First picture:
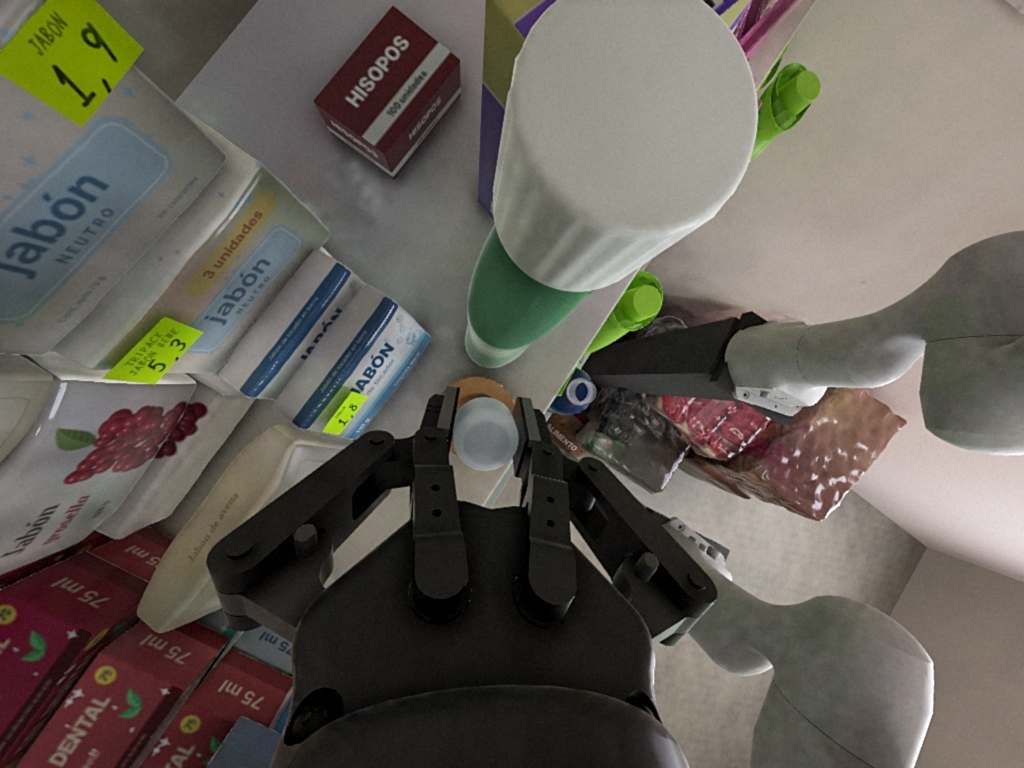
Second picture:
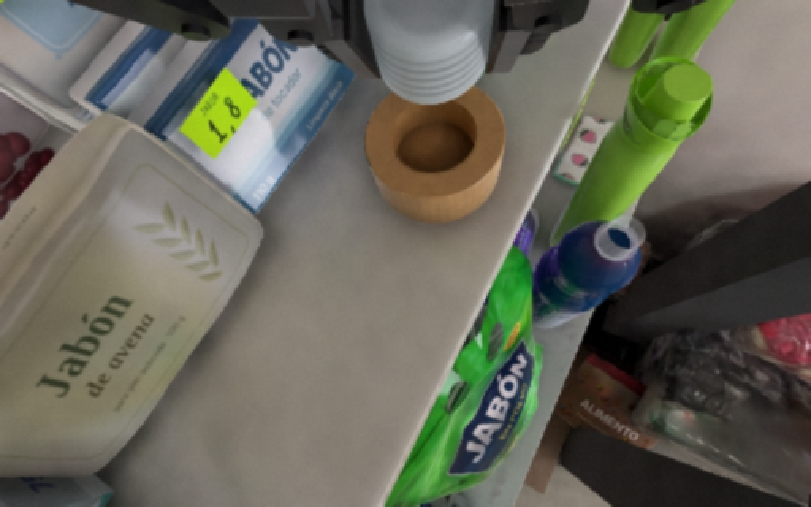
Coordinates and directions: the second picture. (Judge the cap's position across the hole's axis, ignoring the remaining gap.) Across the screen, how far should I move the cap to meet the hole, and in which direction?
1.9 mm to the left
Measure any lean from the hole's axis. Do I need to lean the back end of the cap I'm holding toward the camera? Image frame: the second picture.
No.
